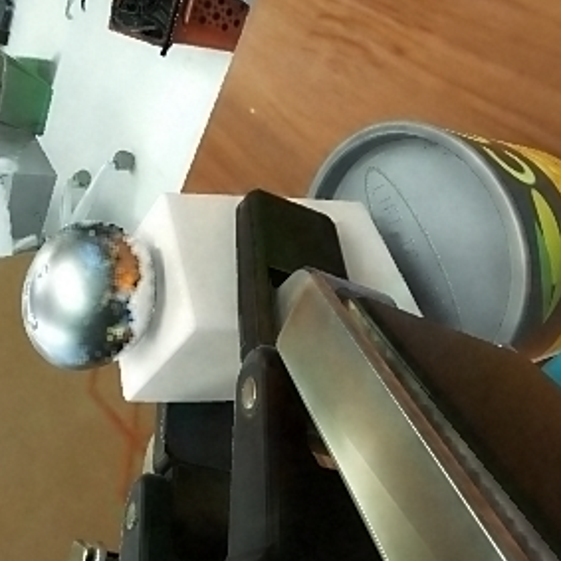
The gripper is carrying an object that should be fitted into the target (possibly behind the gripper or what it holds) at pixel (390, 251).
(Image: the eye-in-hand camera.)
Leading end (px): (350,300)
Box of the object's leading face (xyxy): [288, 200, 435, 405]
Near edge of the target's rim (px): (506,237)
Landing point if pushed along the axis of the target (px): (371,297)
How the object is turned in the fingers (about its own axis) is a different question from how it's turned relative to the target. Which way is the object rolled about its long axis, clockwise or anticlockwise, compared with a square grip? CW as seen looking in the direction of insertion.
Clockwise
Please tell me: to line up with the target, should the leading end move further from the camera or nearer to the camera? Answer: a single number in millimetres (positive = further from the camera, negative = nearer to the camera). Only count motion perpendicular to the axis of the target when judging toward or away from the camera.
-8.4
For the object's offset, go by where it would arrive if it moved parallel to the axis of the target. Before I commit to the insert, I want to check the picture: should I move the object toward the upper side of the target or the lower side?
Move it toward the upper side in the picture.
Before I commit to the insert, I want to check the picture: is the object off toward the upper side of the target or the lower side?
It's off toward the lower side in the picture.
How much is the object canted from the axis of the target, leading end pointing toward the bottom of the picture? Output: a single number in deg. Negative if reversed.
6
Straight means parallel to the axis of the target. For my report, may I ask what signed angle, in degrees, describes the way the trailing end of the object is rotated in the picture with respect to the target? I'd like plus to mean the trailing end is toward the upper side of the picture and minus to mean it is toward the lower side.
+6°
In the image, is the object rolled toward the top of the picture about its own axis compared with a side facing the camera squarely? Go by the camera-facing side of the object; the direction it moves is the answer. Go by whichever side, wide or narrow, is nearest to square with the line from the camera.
Yes
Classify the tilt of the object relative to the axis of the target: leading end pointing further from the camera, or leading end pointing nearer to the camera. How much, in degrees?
3° nearer
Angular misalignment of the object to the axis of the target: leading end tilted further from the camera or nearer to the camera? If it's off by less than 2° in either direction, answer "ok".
Nearer
